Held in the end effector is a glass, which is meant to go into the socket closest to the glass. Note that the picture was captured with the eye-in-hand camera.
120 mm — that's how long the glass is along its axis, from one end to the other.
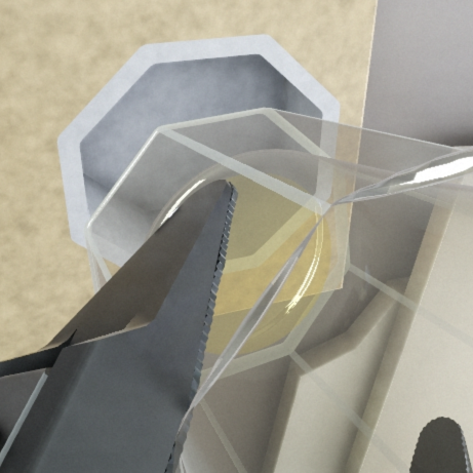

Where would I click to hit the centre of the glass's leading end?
(226, 245)
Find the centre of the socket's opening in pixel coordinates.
(208, 170)
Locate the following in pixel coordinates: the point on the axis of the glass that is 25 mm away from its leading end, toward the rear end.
(276, 289)
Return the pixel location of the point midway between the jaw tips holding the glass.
(347, 309)
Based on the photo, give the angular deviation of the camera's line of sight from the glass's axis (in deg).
30°
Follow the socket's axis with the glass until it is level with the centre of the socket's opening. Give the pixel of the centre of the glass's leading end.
(193, 172)
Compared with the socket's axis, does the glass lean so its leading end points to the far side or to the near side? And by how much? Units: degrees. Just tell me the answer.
Far side, 14°
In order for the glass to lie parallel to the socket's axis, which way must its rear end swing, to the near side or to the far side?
Far side
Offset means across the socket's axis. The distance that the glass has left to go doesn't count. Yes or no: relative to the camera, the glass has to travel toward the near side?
No
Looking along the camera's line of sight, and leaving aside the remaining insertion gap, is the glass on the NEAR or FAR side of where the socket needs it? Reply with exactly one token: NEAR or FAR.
NEAR
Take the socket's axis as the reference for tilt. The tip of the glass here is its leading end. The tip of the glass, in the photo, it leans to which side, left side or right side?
left
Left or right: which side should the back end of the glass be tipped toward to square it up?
Left
